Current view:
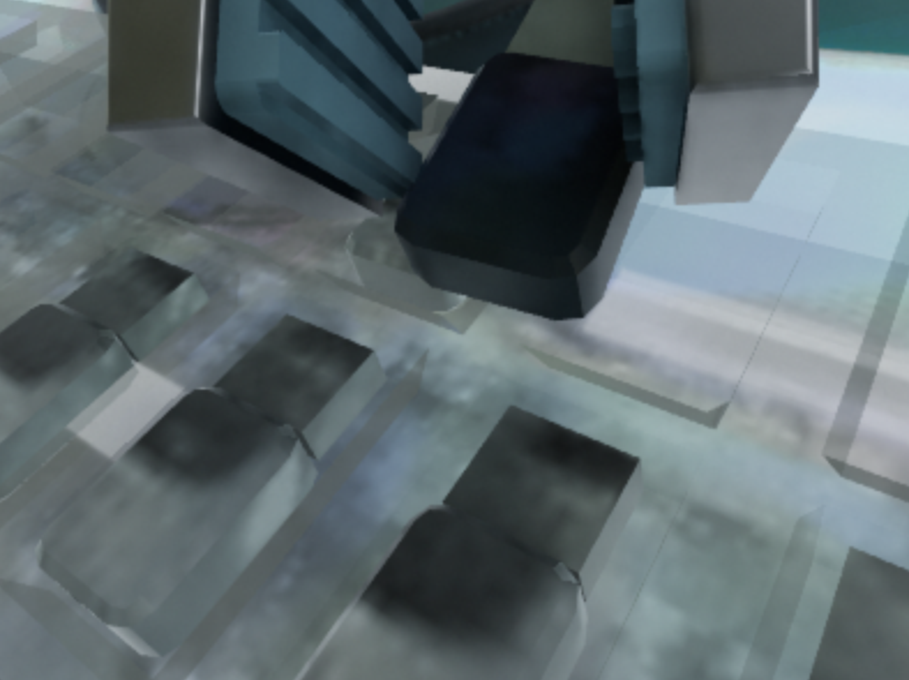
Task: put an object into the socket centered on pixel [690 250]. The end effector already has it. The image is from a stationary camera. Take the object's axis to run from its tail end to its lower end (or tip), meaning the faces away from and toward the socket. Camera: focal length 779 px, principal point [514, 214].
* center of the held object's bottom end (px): [563, 158]
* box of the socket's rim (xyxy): [518, 139, 840, 417]
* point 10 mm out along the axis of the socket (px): [687, 171]
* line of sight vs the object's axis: 42 degrees
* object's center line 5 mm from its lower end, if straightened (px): [554, 105]
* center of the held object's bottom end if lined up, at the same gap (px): [683, 93]
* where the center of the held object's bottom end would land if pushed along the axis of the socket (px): [589, 315]
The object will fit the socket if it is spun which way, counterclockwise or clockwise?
clockwise
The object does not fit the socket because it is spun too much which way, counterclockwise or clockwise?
counterclockwise
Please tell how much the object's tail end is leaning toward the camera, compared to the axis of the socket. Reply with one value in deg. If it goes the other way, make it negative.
13
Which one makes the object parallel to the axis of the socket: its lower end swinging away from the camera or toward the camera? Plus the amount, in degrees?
toward, 13 degrees
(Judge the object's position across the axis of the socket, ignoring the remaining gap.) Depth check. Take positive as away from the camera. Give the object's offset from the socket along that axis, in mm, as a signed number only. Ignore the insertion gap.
-8
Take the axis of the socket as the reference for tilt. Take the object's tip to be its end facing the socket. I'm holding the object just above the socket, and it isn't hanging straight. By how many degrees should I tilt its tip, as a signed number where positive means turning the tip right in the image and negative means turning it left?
2°
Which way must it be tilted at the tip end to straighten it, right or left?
right
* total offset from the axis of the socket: 13 mm
